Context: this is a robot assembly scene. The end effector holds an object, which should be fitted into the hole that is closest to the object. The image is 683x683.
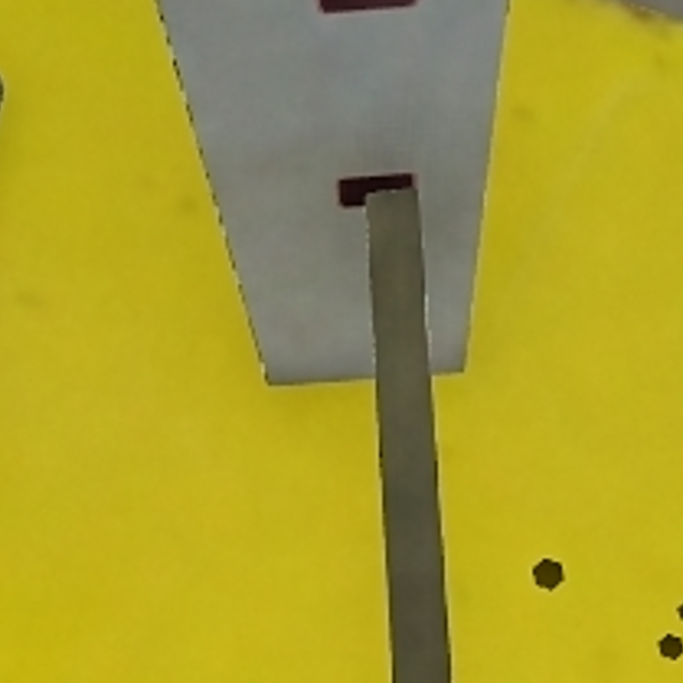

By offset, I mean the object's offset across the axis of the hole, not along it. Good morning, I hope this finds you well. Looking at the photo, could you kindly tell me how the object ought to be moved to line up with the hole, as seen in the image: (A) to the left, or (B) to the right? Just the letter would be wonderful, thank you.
A
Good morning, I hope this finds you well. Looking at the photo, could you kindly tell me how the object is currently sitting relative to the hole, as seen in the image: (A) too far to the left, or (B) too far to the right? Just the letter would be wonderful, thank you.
B
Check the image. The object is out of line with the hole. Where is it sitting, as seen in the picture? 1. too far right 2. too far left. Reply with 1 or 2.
1
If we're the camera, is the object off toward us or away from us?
toward us
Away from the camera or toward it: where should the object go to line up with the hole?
Away from it
